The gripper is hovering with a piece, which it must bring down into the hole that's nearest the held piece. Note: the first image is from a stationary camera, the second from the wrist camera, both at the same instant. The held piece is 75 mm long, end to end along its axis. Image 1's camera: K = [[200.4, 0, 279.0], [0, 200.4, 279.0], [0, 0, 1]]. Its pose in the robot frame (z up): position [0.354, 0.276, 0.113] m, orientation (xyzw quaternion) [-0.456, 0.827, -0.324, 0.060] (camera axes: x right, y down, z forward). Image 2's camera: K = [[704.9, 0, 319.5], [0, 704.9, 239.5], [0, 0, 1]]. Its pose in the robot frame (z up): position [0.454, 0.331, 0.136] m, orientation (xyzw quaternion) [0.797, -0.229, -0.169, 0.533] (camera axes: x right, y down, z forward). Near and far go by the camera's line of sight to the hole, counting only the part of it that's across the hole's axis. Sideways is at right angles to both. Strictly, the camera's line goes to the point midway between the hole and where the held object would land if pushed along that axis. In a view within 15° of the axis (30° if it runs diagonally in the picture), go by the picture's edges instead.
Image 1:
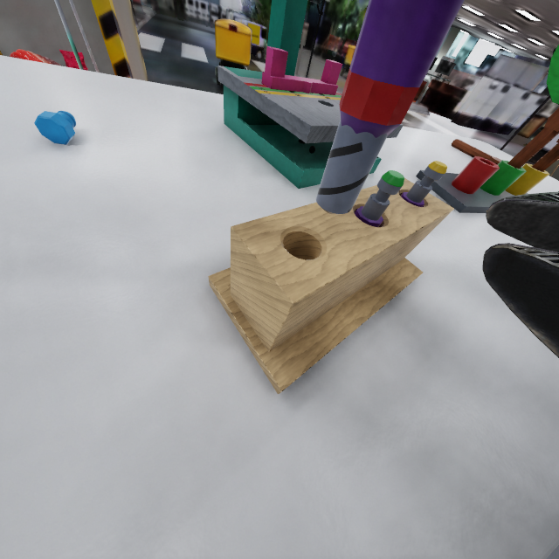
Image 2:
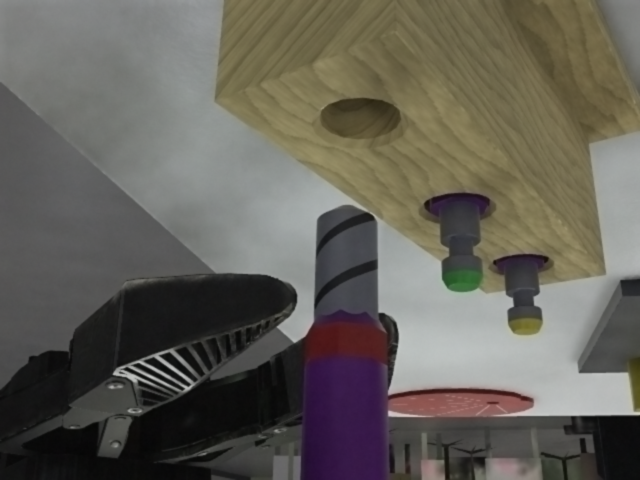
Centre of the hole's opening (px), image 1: (303, 242)
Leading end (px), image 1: (330, 210)
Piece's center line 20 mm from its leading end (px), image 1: (357, 142)
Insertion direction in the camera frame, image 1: [-0.20, 0.59, 0.78]
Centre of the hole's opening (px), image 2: (360, 124)
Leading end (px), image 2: (347, 209)
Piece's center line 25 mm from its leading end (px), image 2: (345, 329)
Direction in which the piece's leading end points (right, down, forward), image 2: [0.03, -0.90, 0.43]
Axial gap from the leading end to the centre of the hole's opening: 17.1 mm
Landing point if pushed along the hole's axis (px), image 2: (348, 134)
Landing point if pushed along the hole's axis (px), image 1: (313, 247)
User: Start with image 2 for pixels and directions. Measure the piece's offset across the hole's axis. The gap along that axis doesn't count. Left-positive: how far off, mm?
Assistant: 2.4 mm
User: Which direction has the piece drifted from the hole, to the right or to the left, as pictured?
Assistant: It has drifted to the left.
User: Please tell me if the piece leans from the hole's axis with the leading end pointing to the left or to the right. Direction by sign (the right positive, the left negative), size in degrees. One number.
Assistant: 0
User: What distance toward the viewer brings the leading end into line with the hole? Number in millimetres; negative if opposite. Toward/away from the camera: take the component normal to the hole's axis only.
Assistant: 3.9
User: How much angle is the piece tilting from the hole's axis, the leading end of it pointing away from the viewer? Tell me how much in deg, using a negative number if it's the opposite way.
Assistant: 3
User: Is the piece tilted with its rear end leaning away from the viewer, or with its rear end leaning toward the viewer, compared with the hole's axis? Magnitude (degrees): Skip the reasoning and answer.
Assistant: 3° toward
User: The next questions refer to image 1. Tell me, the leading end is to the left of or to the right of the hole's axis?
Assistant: Right
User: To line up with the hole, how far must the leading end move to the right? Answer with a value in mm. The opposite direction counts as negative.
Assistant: -4.5
